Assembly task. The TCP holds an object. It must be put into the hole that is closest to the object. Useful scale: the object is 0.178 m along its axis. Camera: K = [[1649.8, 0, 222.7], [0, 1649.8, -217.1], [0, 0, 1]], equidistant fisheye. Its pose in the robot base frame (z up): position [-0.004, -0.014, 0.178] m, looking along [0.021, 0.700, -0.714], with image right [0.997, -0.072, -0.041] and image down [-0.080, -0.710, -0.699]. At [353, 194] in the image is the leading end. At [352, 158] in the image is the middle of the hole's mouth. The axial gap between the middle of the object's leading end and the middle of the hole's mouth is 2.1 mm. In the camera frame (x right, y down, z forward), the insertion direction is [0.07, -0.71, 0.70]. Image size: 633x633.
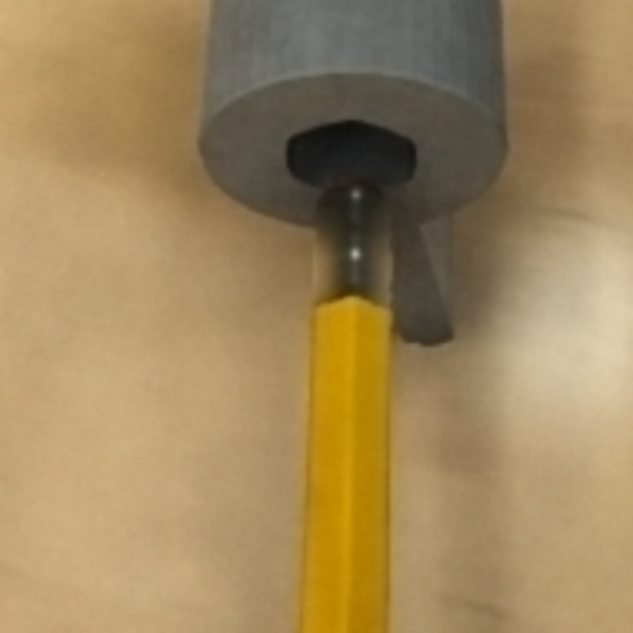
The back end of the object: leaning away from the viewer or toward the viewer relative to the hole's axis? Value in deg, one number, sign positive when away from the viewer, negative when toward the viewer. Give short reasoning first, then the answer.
Leading end at [353, 194]
30 mm back along its center line: [347, 465]
If it were straight, that would be at [344, 487]
The difference has a component of 18.3 px toward the viewer
At about 3.96 px/mm, that's 18.3 / 3.96 = 4.6 mm
Its back end leans asin(4.6 / 30) = 9° that way, so its leading end points away from the viewer
Final answer: -9
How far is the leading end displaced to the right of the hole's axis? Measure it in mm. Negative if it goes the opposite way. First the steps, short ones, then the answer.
Leading end at [353, 194], hole at [352, 158]
Gap along the axis ≈ 2.1 mm
Pushed straight in, it lands at [353, 176]
Its miss has a component of 1.7 px to the right
Scale that way ≈ 10.45 px/mm
Offset = 1.7 / 10.45 = 0.2 mm
Final answer: 0.2
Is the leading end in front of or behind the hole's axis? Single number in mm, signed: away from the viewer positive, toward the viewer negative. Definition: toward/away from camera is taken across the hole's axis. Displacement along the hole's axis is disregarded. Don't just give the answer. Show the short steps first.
Leading end at [353, 194], hole at [352, 158]
Gap along the axis ≈ 2.1 mm
Pushed straight in, it lands at [353, 176]
Its miss has a component of 17.5 px away from the viewer
Scale that way ≈ 5.35 px/mm
Offset = 17.5 / 5.35 = 3.3 mm
Final answer: 3.3
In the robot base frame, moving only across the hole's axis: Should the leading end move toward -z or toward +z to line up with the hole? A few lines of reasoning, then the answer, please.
Move to the right ≈ -0.2 mm, along [0.99, -0.14, 0.01]
Move away from the viewer ≈ -3.3 mm, along [0.01, 0.00, -1.00]
z: -0.2 × 0.01 + -3.3 × -1.0 = 3.3 mm
Final answer: +z
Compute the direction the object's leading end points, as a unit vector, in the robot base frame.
[0.13, 0.98, -0.15]
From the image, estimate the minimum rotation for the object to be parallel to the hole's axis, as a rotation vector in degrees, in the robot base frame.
[9, -1, 0]
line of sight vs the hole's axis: 59°
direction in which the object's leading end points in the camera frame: [0.07, -0.60, 0.80]
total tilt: 9°
